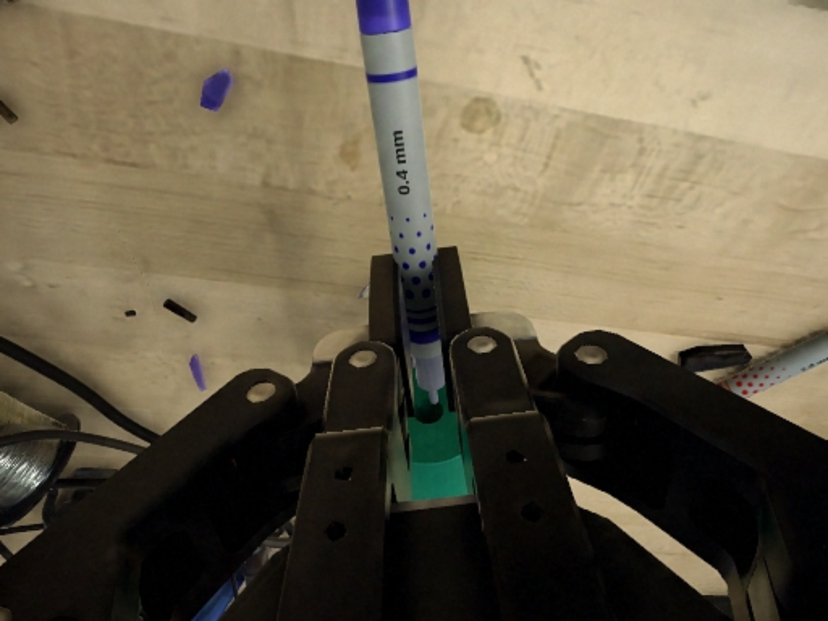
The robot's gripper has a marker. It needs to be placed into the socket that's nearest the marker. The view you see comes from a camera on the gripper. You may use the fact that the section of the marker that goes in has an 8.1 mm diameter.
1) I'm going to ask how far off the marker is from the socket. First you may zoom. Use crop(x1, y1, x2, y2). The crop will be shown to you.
crop(350, 270, 520, 440)
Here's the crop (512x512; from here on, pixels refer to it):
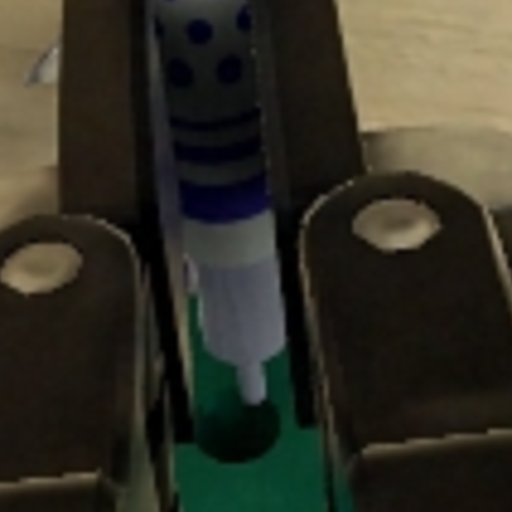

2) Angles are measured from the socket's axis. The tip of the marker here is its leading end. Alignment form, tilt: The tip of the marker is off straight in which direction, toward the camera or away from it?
The tip is off straight by 11° toward the camera.

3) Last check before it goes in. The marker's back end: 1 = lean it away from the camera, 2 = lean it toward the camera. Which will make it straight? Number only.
2

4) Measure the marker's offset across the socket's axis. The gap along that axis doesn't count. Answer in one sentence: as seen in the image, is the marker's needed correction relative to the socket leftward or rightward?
Its needed correction is leftward.

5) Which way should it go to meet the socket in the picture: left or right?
Left

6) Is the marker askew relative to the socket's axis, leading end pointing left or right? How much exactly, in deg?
Right, 1 degree

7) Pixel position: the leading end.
[254, 400]

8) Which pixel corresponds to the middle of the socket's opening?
[236, 425]

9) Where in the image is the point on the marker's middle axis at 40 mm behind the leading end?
[209, 46]

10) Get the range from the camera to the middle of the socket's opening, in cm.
17.2 cm

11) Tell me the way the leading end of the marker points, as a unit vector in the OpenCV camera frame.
[0.11, 0.83, 0.54]

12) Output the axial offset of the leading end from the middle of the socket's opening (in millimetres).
3.7 mm

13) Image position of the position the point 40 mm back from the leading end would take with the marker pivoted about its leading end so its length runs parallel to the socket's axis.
[227, 102]

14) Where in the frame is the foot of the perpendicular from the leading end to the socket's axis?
[233, 402]

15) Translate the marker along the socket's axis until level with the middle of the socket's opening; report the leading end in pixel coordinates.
[256, 423]
